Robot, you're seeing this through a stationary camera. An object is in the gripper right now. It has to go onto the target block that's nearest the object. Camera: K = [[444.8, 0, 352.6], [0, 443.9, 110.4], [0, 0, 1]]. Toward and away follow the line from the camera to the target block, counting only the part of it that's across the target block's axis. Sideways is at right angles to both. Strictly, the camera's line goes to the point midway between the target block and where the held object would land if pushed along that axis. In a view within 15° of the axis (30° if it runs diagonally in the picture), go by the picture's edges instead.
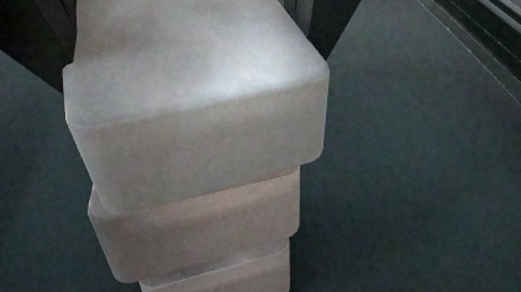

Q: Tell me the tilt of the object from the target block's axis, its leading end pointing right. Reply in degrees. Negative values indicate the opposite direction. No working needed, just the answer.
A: 0.5
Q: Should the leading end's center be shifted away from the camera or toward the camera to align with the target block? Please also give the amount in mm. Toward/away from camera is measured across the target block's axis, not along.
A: Away, 5.3 mm
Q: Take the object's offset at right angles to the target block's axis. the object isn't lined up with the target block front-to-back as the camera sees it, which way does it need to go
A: back, away from the camera
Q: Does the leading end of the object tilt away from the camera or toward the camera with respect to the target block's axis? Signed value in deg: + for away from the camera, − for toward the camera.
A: 5.8
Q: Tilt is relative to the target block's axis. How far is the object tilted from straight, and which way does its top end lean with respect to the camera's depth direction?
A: 5.8 degrees, top end toward the camera
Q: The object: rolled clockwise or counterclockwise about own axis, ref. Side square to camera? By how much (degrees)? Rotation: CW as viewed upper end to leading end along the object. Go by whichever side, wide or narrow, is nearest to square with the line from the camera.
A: Counterclockwise, 7.2°
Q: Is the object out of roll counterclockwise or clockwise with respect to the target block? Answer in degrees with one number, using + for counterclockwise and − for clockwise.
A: 5.9
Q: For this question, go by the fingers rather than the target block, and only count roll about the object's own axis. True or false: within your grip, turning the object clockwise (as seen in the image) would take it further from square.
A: False
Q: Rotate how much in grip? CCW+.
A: -6.2°
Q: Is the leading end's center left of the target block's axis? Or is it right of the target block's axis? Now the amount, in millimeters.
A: Right, 1.7 mm
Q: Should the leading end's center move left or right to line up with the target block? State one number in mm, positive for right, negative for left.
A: -1.7
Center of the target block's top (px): (195, 132)
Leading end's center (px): (201, 117)
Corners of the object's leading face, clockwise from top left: (87, 80), (261, 48), (328, 158), (106, 226)
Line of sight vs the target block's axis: 52.1°
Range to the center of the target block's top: 10.8 cm
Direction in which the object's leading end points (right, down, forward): [-0.10, 0.74, 0.66]
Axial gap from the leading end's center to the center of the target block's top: 7.9 mm
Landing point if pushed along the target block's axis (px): (206, 146)
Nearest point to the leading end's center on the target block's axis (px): (191, 104)
